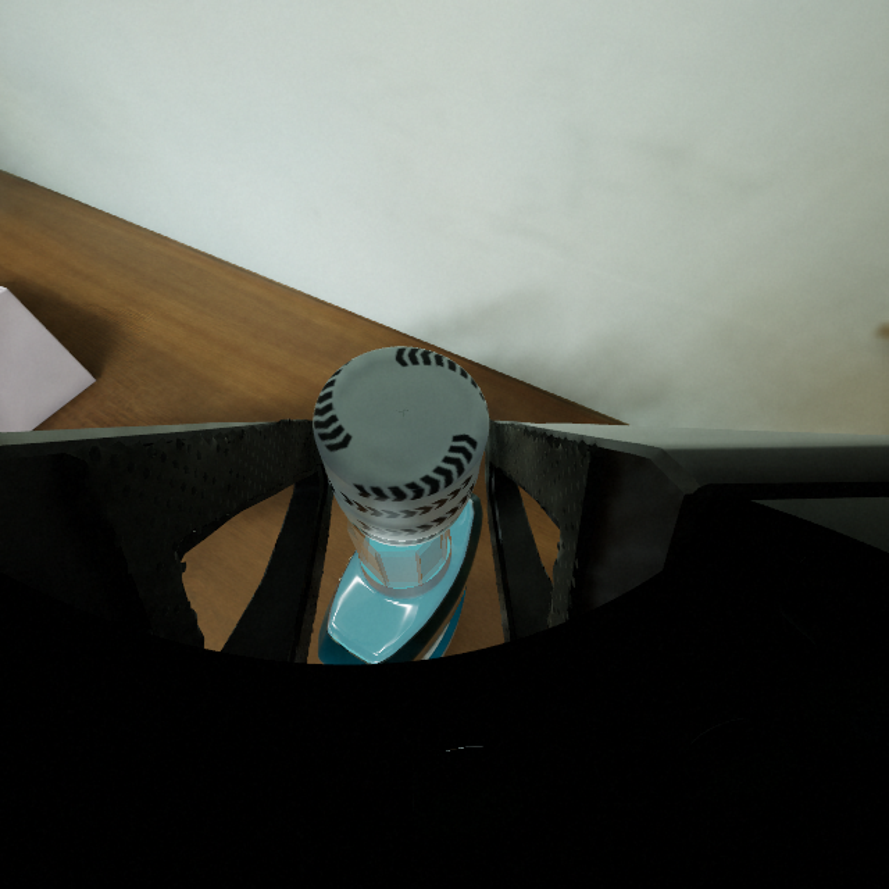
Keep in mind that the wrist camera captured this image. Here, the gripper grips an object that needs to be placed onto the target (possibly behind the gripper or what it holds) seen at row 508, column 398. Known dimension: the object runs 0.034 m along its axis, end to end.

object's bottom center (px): (404, 482)
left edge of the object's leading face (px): (338, 492)
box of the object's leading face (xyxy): [338, 426, 468, 547]
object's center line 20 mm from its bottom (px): (403, 446)
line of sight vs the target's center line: 27 degrees
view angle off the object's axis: 21 degrees
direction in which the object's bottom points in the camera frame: [-0.08, 0.45, 0.89]
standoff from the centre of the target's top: 3.6 mm
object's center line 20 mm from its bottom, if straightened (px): (398, 434)
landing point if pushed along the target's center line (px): (405, 489)
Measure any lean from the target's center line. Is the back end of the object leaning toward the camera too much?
Yes
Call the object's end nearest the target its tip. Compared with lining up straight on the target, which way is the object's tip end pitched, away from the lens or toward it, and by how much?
Away from the lens, 9°
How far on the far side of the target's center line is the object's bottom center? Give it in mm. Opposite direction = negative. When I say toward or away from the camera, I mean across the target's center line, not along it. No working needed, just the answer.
5.2
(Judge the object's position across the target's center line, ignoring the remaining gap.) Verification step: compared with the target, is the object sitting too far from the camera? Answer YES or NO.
YES
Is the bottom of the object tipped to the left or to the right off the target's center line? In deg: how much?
2 degrees left
